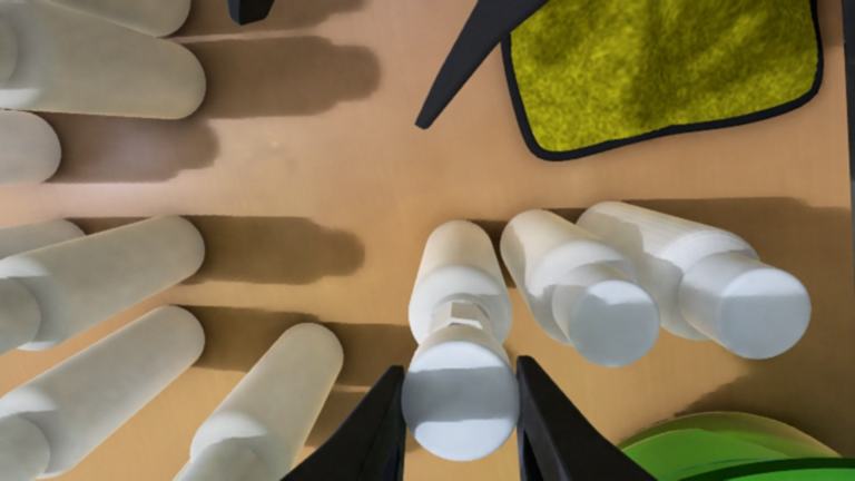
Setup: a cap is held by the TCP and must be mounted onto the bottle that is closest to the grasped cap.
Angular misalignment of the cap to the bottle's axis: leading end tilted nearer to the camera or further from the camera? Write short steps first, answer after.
If it were straight, the cap would be seen about 26° from end-on
It's seen about 13° from end-on
Its rear end leans 26 - 13 = 13° nearer to the camera, so its leading end points further from the camera
Answer: further
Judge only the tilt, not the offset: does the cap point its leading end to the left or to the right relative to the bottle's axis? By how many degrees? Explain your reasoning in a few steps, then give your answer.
Leading end at (460, 375)
20 mm back along its center line: (460, 398)
If it were straight, that would be at (461, 419)
The difference has a component of 0.4 px to the left
At about 4.81 px/mm, that's 0.4 / 4.81 = 0.1 mm
Its rear end leans asin(0.1 / 20) = 0° that way
Answer: 0 deg
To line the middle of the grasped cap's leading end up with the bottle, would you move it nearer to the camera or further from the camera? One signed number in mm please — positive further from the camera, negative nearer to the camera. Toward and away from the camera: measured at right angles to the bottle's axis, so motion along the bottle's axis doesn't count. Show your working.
Leading end at (460, 375), bottle at (460, 349)
Gap along the axis ≈ 22.8 mm
Pushed straight on, it lands at (460, 339)
Its miss has a component of 9.8 px nearer to the camera
Scale that way ≈ 3.23 px/mm
Offset = 9.8 / 3.23 = 3.0 mm
Answer: 3.0
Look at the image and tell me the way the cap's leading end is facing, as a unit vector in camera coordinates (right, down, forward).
[0.07, 0.03, 1.00]
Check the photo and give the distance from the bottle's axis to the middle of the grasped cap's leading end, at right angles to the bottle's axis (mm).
3.0
